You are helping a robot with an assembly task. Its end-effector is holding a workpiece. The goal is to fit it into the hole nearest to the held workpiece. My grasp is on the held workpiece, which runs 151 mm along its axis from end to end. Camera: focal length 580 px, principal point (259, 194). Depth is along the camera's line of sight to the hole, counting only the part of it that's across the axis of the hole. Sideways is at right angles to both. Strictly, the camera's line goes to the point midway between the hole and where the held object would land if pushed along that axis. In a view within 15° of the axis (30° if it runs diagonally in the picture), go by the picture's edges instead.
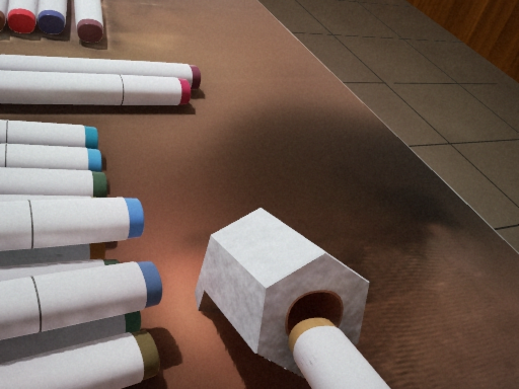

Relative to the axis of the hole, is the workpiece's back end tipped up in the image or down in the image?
down
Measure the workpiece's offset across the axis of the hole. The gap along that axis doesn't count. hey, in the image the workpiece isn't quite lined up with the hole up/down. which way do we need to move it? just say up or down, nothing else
up
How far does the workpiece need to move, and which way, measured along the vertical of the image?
4.6 mm toward the top
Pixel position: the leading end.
(310, 335)
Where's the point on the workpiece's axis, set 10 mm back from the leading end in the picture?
(325, 356)
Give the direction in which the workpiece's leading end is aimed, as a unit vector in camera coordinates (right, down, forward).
[-0.33, -0.35, 0.88]
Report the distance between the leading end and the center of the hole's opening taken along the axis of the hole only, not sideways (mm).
1.9
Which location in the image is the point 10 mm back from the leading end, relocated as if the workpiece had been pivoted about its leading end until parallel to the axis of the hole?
(328, 352)
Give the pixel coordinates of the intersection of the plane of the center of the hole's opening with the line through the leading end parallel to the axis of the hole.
(307, 332)
